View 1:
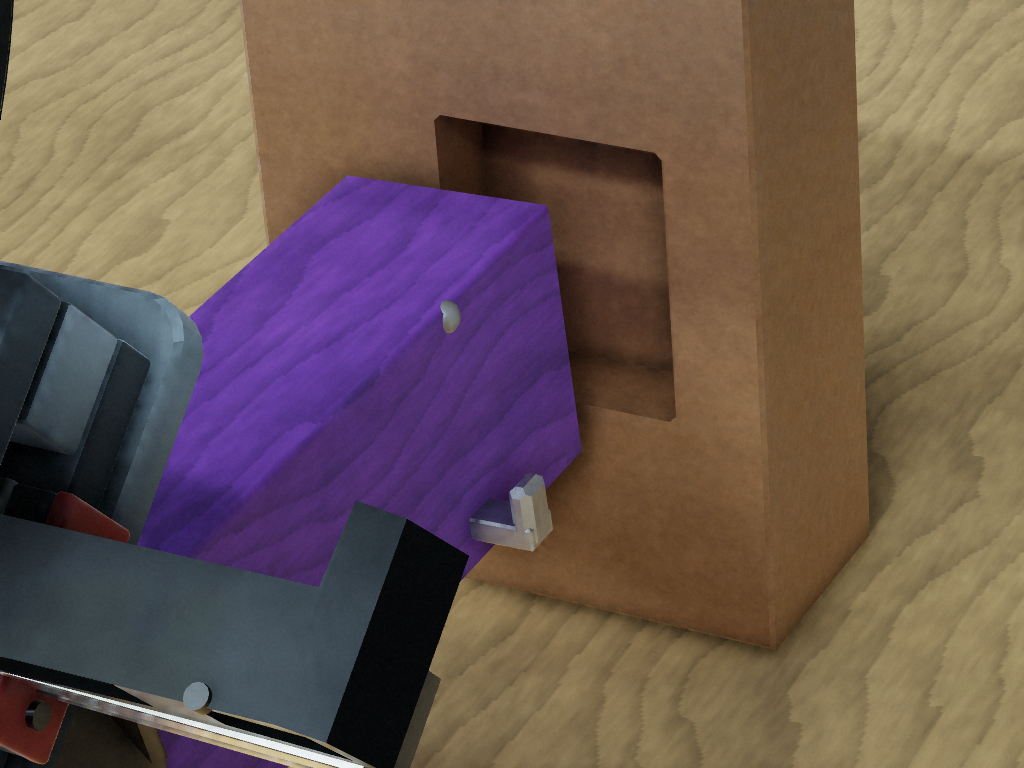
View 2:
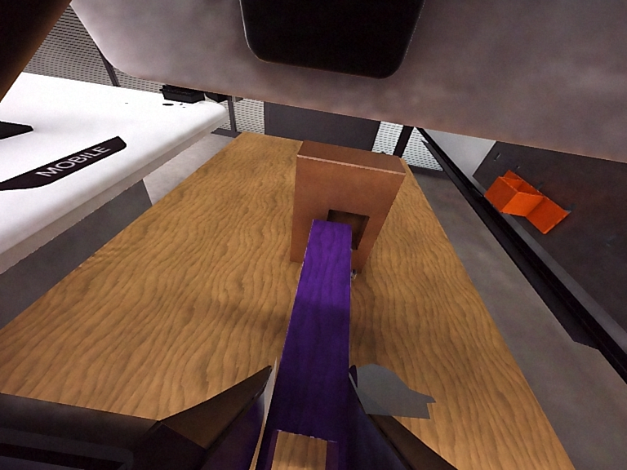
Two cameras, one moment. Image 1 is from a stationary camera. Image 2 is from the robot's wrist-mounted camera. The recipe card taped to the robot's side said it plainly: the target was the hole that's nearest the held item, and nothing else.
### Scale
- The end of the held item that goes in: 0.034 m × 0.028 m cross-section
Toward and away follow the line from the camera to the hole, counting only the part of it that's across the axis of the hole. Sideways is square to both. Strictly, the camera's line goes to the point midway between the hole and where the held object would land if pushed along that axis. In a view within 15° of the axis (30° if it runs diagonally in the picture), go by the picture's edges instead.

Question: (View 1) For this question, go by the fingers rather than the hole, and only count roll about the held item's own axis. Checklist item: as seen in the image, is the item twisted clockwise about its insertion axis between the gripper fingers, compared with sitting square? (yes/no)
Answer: No
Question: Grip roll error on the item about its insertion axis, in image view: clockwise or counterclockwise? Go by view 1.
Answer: counterclockwise
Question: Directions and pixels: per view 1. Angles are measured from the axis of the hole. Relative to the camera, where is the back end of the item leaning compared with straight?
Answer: Away from the camera
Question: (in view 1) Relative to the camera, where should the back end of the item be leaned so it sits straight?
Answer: Toward the camera
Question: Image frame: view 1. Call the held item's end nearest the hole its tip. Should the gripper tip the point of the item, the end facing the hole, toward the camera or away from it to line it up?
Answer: Away from it
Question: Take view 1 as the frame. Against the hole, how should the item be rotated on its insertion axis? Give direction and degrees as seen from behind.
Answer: Clockwise 3°
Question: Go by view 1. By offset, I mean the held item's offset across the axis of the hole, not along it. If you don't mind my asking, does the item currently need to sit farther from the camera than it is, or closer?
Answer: closer
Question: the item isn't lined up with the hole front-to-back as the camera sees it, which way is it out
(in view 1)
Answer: back, away from the camera
